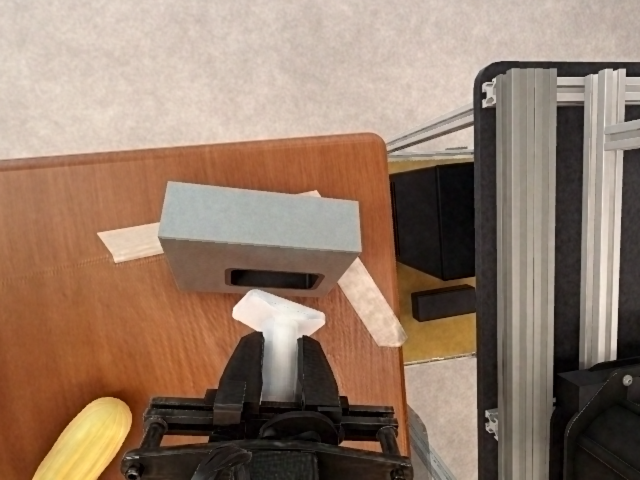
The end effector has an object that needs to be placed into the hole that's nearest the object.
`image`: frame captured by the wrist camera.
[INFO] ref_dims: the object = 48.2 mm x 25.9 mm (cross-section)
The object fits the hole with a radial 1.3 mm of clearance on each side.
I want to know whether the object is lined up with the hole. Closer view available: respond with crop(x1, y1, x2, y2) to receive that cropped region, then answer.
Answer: crop(140, 220, 380, 460)
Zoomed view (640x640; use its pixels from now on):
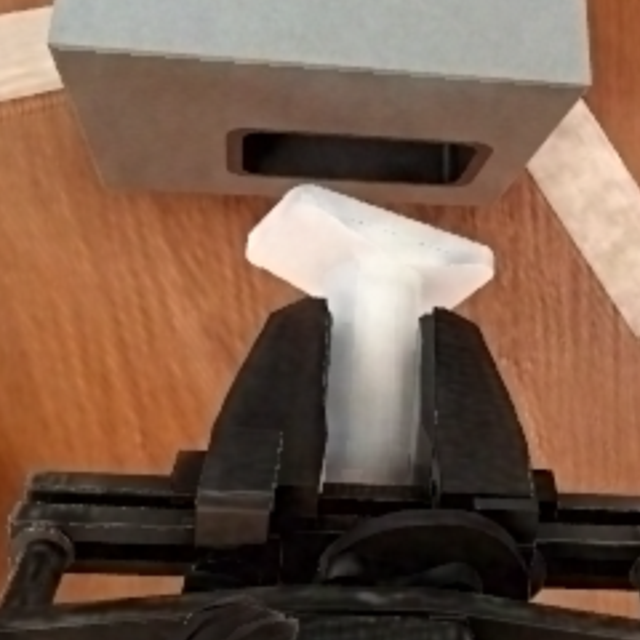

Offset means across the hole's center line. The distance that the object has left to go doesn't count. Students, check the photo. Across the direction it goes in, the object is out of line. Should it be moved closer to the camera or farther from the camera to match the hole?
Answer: Farther

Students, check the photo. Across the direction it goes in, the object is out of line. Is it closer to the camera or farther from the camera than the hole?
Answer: Closer

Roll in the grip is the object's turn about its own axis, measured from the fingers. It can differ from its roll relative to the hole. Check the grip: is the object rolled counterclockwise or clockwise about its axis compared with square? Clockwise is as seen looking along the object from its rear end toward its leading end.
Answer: clockwise

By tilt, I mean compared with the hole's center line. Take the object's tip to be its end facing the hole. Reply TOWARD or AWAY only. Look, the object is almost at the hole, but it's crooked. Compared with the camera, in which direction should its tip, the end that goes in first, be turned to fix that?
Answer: TOWARD

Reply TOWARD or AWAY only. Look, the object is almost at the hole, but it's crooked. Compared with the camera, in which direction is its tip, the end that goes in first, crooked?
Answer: AWAY

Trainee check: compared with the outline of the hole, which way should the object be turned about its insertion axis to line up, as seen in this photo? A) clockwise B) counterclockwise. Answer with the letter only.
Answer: B

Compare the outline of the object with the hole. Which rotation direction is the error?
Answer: Clockwise

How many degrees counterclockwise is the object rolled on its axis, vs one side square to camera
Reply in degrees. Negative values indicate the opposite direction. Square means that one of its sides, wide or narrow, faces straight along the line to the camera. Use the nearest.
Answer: -29

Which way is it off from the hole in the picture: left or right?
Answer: Right

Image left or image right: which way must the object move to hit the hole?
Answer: Image left

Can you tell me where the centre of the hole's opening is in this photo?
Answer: (357, 160)

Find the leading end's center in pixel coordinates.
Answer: (373, 244)

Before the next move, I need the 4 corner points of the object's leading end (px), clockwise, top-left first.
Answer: (300, 177), (501, 249), (435, 301), (241, 239)

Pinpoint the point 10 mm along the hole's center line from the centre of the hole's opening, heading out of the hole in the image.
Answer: (355, 203)

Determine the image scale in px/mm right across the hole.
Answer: 4.5

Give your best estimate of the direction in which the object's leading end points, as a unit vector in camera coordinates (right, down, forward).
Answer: [-0.03, -0.73, 0.68]

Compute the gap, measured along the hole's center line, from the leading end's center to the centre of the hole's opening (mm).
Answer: 21.1 mm

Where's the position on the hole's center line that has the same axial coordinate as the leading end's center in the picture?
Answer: (353, 252)

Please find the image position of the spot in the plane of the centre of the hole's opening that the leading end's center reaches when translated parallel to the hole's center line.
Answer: (376, 150)

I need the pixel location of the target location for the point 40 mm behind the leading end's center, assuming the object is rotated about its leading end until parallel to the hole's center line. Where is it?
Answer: (367, 447)
